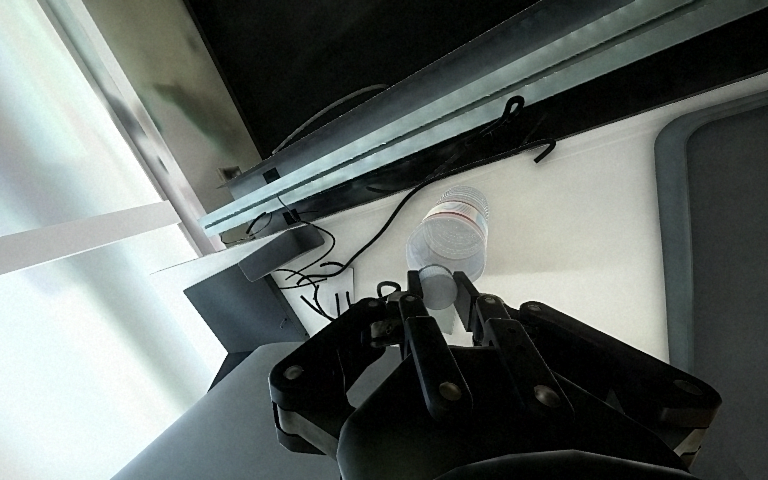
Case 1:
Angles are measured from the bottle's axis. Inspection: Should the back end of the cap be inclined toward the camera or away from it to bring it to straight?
The back end should be inclined 15° away from the camera.
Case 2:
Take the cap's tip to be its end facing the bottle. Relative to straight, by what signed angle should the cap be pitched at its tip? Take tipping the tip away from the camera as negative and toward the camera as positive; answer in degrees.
+15°
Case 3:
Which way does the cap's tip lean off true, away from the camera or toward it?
Away
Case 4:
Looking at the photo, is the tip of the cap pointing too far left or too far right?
It's pointing too far left.
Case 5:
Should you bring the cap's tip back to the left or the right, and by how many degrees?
The right, 17°
